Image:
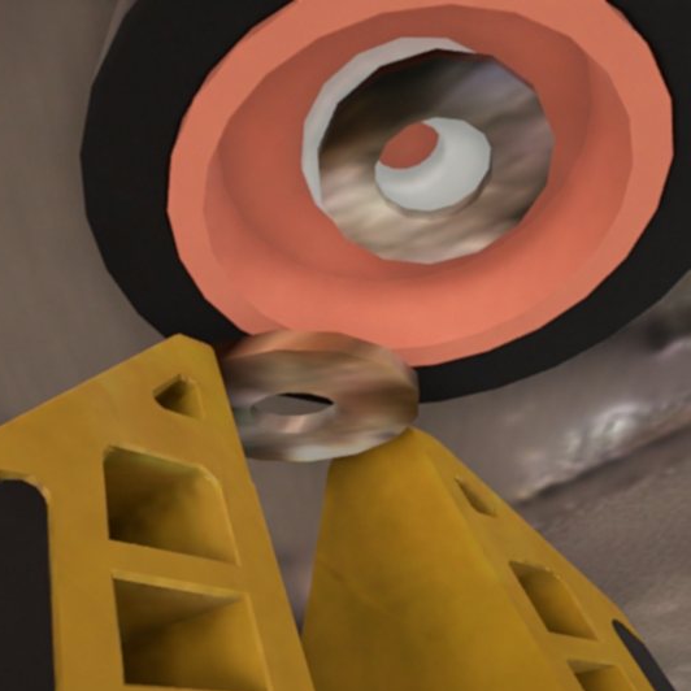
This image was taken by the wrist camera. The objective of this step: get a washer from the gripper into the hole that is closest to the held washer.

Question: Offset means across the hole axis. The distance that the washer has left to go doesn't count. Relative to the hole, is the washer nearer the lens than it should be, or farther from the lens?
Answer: Farther
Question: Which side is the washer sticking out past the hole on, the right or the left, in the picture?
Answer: left
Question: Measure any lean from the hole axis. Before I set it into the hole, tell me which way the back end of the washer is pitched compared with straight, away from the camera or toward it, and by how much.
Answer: Away from the camera by 14.5°
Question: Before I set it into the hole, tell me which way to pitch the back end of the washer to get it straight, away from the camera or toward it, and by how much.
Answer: Toward the camera by 14.5°
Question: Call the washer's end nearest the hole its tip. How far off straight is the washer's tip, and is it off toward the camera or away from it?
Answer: 14.5°, toward the camera
